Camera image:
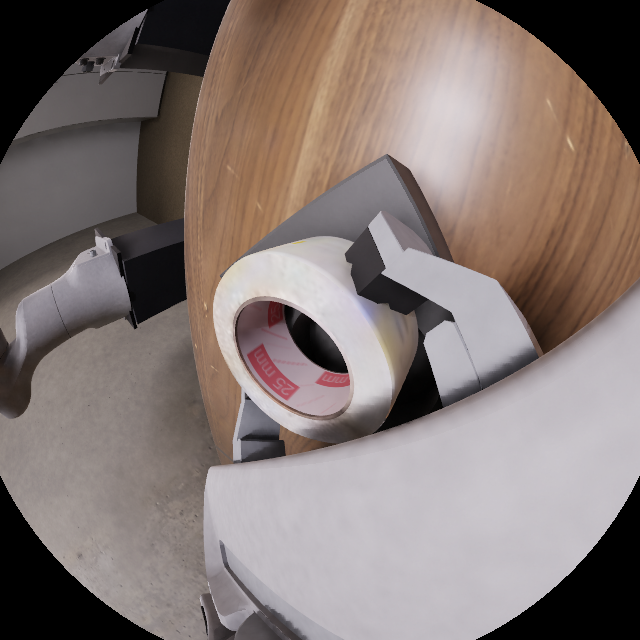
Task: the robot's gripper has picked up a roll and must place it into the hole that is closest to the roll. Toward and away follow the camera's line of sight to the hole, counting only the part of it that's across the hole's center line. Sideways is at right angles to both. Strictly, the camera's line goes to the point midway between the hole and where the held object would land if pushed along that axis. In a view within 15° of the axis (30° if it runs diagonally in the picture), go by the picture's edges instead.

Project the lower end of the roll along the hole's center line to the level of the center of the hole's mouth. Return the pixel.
(331, 323)

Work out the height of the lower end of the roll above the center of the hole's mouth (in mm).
1.3 mm

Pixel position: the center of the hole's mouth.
(356, 374)

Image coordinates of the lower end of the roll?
(329, 325)

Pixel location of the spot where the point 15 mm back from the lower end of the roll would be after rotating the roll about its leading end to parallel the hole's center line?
(308, 345)

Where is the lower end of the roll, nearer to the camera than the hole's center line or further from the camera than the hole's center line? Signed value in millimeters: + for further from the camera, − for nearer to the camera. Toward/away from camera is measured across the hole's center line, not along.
-12.5

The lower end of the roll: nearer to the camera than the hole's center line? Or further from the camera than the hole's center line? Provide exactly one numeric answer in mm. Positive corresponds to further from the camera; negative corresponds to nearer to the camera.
-12.5

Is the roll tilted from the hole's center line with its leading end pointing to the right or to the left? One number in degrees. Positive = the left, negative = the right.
-2

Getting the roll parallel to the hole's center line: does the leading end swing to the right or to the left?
left

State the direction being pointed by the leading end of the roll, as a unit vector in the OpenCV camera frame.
[0.52, -0.41, 0.75]
